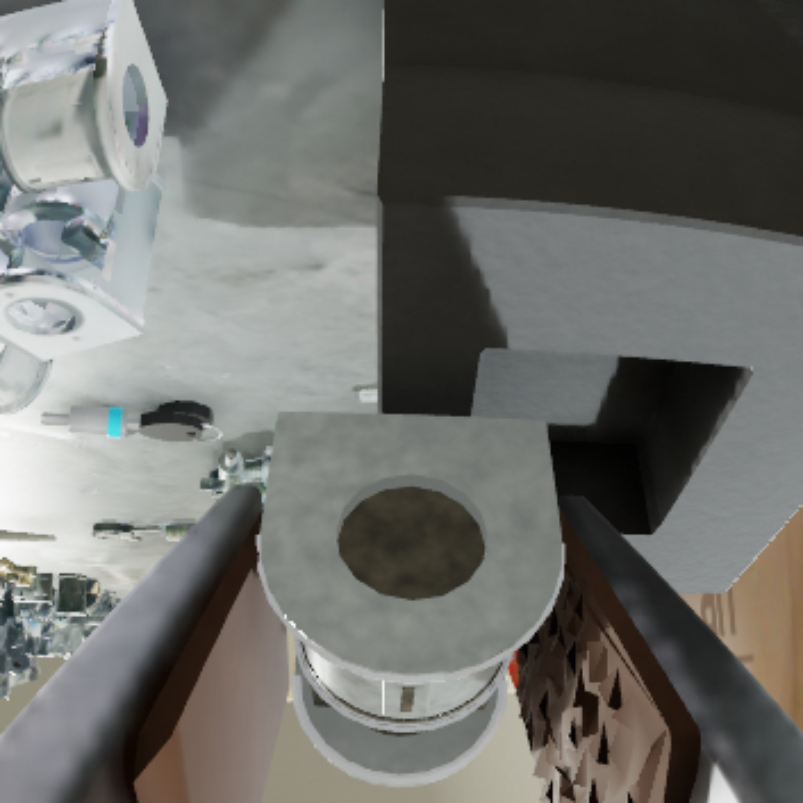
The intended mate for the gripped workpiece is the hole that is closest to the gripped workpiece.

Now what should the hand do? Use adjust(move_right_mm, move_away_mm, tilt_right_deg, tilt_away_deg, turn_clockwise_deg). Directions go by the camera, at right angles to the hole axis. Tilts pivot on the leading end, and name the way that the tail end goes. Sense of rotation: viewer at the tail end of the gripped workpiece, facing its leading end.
adjust(23.7, 3.9, 0, 5, -1)
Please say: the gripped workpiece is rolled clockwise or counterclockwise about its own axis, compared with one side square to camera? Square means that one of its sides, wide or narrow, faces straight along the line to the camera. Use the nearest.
clockwise
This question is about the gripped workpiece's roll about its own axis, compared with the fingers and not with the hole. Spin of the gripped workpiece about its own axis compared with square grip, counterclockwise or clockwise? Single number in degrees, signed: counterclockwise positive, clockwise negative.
0
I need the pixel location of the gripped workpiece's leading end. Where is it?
(405, 516)
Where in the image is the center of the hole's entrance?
(586, 458)
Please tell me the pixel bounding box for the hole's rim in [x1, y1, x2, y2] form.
[451, 348, 755, 535]
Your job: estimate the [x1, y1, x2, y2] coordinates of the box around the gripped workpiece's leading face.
[278, 411, 545, 593]
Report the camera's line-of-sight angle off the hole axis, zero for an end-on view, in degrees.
56 degrees
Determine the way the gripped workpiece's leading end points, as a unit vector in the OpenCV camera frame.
[0.01, -0.84, 0.54]
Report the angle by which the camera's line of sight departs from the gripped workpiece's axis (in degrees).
54 degrees
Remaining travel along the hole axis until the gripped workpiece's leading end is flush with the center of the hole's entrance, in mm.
9 mm
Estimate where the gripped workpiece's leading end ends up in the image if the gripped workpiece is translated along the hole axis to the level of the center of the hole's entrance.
(406, 453)
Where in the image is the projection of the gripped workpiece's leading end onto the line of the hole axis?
(595, 520)
